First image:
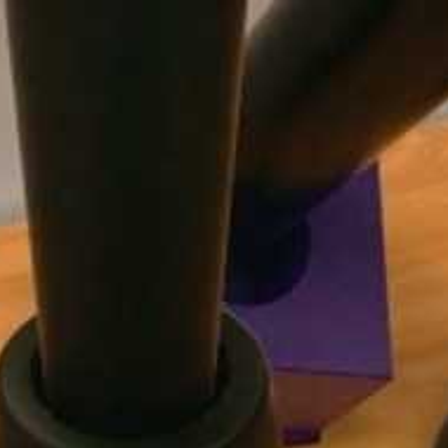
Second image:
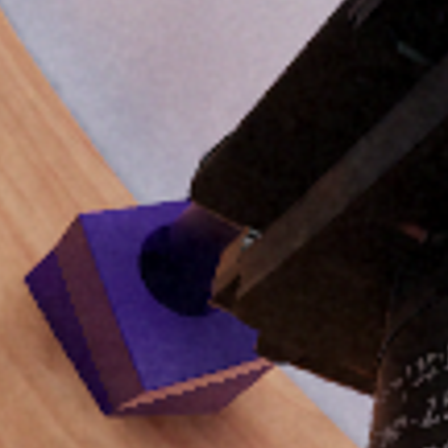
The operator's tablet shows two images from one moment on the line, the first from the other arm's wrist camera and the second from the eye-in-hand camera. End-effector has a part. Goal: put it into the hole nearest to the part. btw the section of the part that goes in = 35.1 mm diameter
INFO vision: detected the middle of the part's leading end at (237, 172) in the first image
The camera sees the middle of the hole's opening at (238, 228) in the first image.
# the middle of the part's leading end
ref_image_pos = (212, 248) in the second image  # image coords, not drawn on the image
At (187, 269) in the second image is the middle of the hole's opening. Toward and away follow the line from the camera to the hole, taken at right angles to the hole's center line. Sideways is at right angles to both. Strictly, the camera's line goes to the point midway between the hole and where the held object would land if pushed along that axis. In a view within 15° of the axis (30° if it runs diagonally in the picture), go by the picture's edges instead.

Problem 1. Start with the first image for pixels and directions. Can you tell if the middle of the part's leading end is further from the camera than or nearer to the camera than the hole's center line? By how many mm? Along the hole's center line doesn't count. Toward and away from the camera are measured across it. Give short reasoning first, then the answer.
The first image: leading end at (237, 172), hole at (238, 228)
The second image: leading end at (212, 248), hole at (187, 269)
Let g be the gap along the axis, d the offset away from the first image's camera, and s the offset to the right in the first image
s ≈ -7.8 mm
In the first image it looks 8.9 mm out along the axis: 0.63 g + 0.78 d + 0.02 s = 8.9
In the second image it looks 0.2 mm across the axis (right is positive): 0.87 d + 0.49 s = 0.2
Solving: g = 8.7 mm, d = 4.6 mm
Answer: 4.6 mm further
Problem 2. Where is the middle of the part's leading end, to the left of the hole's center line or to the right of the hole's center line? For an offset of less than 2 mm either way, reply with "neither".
Left
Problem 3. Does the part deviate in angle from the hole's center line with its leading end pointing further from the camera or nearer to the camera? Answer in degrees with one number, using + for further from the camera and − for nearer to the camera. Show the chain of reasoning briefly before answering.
If it were straight, the part would be seen about 41° from end-on
It's seen about 40° from end-on
Its tail end leans 41 - 40 = 1° nearer to the camera, so its leading end points further from the camera
Answer: 1
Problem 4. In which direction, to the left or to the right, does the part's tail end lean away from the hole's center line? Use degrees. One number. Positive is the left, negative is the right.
-7
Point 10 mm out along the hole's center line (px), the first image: (256, 204)
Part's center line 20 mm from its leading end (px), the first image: (284, 124)
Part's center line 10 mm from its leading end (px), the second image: (221, 242)
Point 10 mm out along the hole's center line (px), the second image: (198, 260)
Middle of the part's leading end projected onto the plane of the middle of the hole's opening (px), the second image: (202, 257)
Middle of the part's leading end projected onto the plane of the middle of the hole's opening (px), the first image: (223, 194)
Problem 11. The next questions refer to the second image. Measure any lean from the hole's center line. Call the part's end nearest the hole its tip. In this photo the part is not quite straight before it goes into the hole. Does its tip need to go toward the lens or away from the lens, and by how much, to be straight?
Toward the lens, 7°
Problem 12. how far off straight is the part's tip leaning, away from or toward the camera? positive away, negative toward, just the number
+7°
